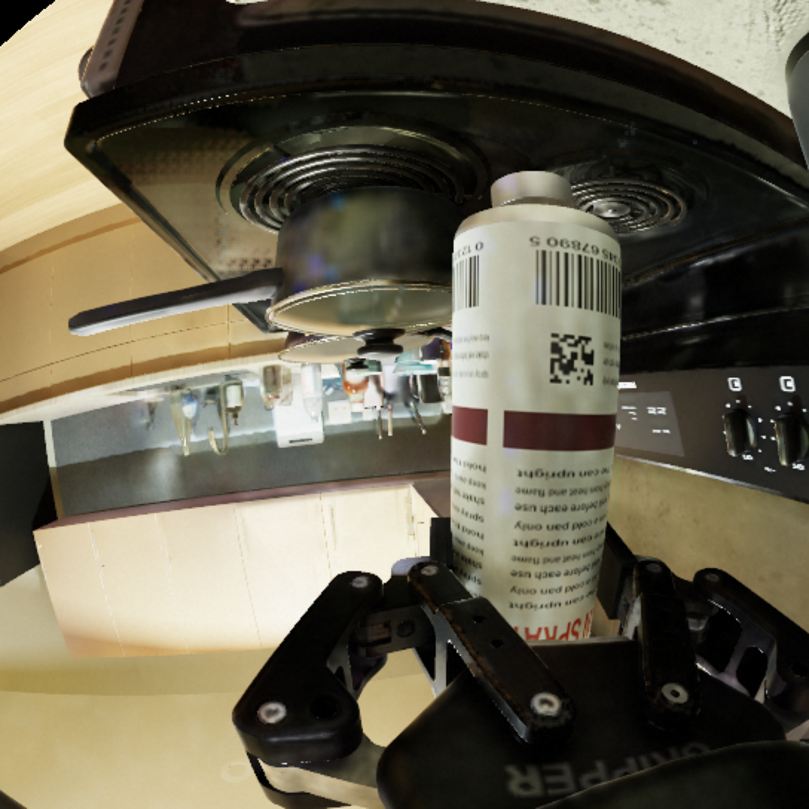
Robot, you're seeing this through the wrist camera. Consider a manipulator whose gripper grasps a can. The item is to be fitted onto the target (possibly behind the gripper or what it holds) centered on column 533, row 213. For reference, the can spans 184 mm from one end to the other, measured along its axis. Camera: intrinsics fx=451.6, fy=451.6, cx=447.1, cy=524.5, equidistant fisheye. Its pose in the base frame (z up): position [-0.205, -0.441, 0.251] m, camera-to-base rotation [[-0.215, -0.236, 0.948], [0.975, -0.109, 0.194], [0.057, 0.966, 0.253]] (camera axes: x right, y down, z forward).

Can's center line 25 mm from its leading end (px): (536, 302)
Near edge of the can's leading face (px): (533, 202)
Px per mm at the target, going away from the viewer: 1.2
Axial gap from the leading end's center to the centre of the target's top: 5 mm
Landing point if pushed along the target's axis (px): (535, 216)
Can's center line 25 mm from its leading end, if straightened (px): (543, 302)
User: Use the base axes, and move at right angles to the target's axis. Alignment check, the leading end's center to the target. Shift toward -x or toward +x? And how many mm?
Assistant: 1 mm -x
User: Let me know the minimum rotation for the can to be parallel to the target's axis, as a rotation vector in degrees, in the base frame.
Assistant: [-3, -5, 0]
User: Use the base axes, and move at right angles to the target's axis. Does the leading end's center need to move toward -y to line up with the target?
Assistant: Yes
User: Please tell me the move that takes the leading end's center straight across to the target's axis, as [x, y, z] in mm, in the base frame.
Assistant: [-1.5, -1.2, 0.0]
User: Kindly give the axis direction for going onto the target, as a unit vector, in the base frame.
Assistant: [0.00, 0.00, -1.00]
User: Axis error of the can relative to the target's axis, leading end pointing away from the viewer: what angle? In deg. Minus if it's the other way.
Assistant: -3.3
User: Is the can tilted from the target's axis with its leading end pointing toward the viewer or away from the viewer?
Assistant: Toward
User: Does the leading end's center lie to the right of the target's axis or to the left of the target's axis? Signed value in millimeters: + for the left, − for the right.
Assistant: 0
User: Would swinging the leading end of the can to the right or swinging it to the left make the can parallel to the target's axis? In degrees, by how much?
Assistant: 4.6 deg left
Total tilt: 5.7 deg
